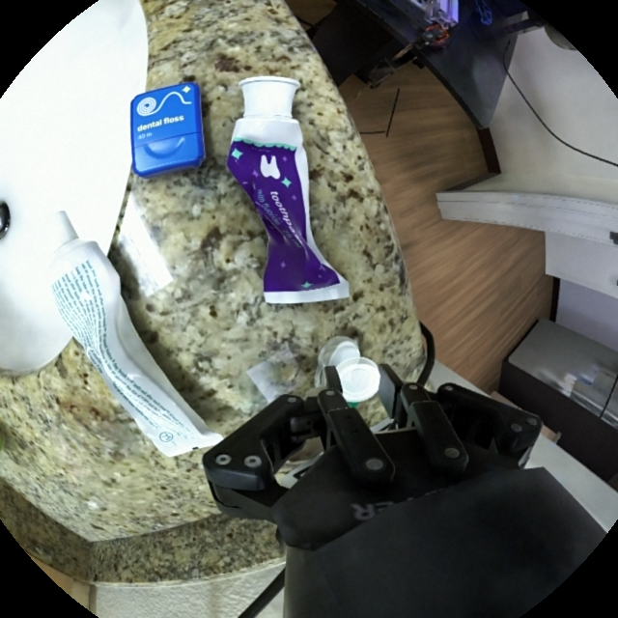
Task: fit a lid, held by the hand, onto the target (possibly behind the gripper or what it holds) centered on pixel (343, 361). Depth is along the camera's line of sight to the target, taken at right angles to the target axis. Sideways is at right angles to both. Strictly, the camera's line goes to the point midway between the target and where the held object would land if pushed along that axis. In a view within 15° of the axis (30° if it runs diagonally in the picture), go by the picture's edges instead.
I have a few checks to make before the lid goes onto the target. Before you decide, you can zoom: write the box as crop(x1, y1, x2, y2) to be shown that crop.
crop(310, 320, 410, 420)
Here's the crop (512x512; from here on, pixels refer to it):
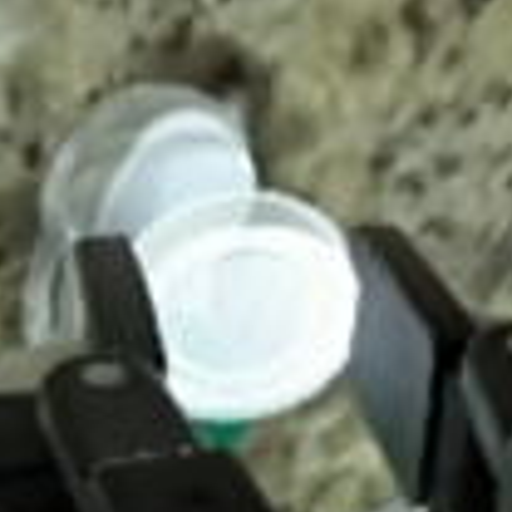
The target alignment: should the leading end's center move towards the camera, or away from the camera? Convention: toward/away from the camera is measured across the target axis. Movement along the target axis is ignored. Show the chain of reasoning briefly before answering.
Leading end at (233, 294), target at (170, 212)
Gap along the axis ≈ 16.5 mm
Pushed straight on, it lands at (178, 233)
Its miss has a component of 21.2 px away from the camera
Scale that way ≈ 5.39 px/mm
Offset = 21.2 / 5.39 = 3.9 mm
So: towards
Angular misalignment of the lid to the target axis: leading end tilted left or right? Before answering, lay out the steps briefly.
Leading end at (233, 294)
10 mm back along its center line: (245, 340)
If it were straight, that would be at (270, 335)
The difference has a component of 21.7 px left
At about 8.04 px/mm, that's 21.7 / 8.04 = 2.7 mm
Its back end leans asin(2.7 / 10) = 16° that way, so its leading end points right
So: right
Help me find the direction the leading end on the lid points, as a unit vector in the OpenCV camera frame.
[0.00, -0.35, 0.94]
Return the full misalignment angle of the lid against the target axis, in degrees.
19°
